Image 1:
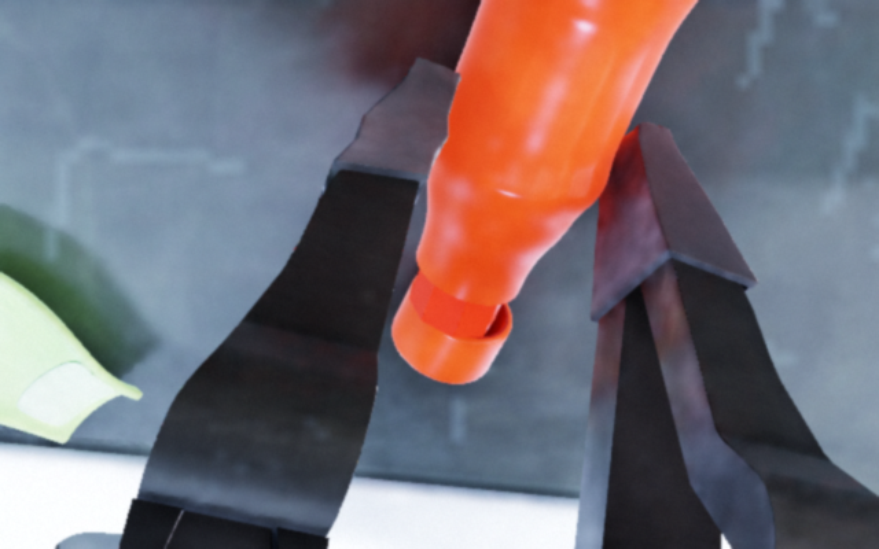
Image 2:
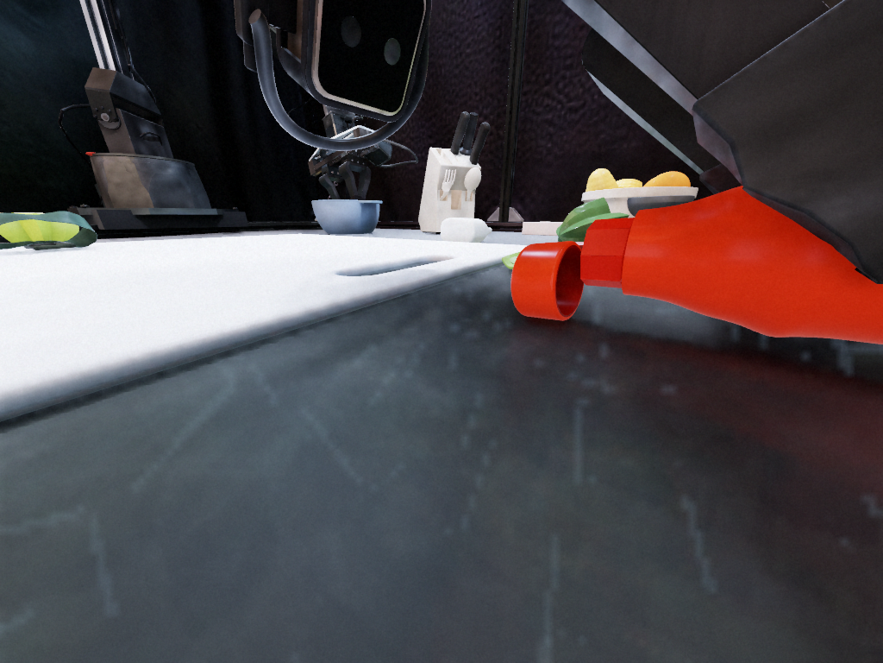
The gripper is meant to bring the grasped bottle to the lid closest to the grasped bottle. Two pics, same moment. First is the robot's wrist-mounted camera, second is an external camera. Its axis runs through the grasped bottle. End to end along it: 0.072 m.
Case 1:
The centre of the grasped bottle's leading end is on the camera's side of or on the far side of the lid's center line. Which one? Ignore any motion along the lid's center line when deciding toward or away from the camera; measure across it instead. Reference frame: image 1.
camera's side
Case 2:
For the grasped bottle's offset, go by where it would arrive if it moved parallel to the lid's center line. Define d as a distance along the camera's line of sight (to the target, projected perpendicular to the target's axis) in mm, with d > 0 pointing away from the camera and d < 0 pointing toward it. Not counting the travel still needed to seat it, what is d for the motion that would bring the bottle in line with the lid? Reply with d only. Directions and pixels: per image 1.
7.5
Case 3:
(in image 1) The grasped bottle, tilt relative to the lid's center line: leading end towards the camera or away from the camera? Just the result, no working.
towards
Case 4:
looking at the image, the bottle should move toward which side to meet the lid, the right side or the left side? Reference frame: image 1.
the right side
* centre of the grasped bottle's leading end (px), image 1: (451, 309)
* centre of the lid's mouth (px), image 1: (463, 302)
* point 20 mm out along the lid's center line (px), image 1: (507, 221)
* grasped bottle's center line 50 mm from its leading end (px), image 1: (558, 59)
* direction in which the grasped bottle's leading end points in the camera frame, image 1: [-0.31, 0.77, 0.55]
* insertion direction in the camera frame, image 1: [-0.37, 0.72, 0.58]
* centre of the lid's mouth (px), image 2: (570, 282)
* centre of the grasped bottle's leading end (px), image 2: (590, 253)
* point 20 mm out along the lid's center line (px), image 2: (669, 284)
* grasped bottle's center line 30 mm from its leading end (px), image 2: (768, 255)
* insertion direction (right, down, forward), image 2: [-0.70, -0.15, 0.70]
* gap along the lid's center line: 3.0 mm
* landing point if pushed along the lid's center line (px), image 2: (578, 254)
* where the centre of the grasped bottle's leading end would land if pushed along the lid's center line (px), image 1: (445, 321)
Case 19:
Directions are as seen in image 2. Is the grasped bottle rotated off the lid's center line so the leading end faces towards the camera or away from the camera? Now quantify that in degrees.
towards, 3.7 degrees
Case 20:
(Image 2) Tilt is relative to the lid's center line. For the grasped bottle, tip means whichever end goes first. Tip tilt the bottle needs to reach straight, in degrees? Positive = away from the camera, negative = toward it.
+3.7°
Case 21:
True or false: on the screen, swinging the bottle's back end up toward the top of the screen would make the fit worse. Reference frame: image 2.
False
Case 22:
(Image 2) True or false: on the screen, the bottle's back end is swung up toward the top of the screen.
False
